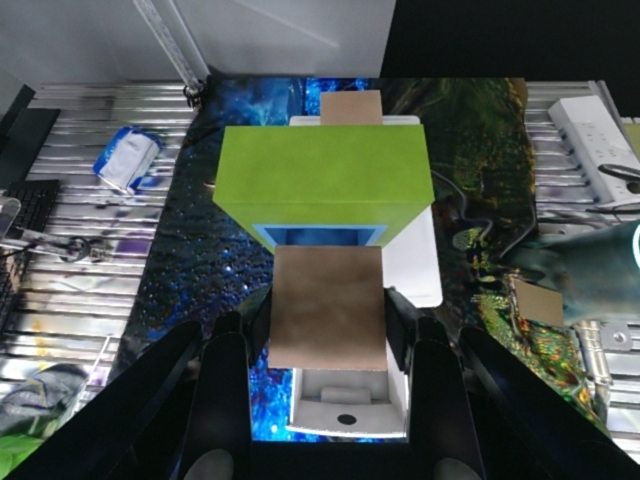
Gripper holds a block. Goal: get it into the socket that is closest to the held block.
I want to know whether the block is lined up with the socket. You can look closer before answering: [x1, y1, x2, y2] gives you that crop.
[220, 150, 450, 380]
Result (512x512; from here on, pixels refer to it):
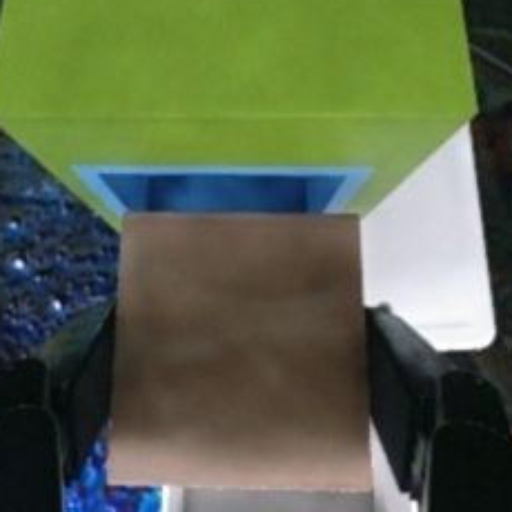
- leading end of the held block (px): (239, 230)
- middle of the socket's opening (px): (224, 209)
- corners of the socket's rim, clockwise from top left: (96, 173), (348, 175), (308, 233), (145, 231)
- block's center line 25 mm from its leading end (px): (238, 316)
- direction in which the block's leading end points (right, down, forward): [0.01, -0.98, 0.21]
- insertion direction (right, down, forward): [0.02, -0.96, 0.28]
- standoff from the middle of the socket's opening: 5.4 mm
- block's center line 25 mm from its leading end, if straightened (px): (238, 316)
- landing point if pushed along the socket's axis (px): (239, 212)

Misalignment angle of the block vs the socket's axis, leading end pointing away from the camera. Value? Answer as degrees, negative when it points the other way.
-4.6

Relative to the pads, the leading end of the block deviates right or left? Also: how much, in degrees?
0.4 deg left

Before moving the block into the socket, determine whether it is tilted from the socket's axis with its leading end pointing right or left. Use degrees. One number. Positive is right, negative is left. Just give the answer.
-0.1

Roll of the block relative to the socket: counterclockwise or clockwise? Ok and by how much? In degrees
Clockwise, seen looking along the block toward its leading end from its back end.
0.3 deg clockwise

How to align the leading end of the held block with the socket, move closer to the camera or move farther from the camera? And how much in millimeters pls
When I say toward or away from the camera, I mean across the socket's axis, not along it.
Hard to tell from this view: somewhere between 8.0 mm closer and 3.0 mm farther. I'd look again from closer, or from another side.

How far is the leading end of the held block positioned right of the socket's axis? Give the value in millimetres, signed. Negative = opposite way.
4.4

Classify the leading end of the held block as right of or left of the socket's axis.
right
